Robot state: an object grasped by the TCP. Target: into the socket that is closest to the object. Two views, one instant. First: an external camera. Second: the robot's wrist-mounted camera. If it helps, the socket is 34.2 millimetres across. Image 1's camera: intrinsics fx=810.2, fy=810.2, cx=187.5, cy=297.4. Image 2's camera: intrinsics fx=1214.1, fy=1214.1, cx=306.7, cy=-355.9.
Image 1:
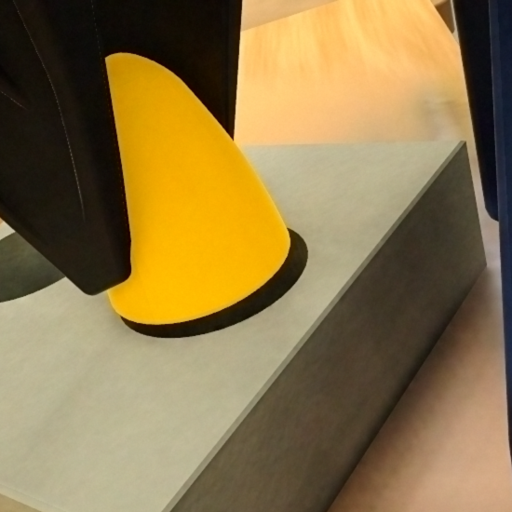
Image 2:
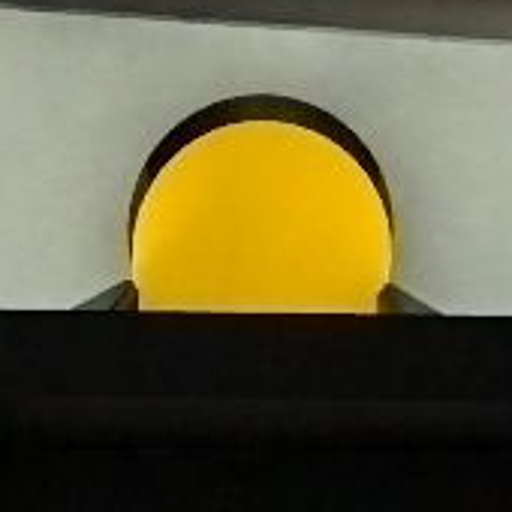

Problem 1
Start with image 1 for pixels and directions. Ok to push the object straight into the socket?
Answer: Not yet. Move the object 1 mm right and 1 mm towards the camera. Then slide it straight in.
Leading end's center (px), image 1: (199, 268)
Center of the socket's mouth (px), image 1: (211, 275)
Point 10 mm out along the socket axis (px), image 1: (192, 226)
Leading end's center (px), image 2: (262, 246)
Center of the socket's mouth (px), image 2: (260, 228)
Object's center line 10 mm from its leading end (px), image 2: (259, 288)
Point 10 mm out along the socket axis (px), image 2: (258, 265)
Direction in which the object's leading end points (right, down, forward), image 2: [-0.01, 0.00, 1.00]
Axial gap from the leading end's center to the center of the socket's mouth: 2 mm
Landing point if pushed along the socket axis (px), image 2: (262, 241)
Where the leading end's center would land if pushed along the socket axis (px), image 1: (202, 276)
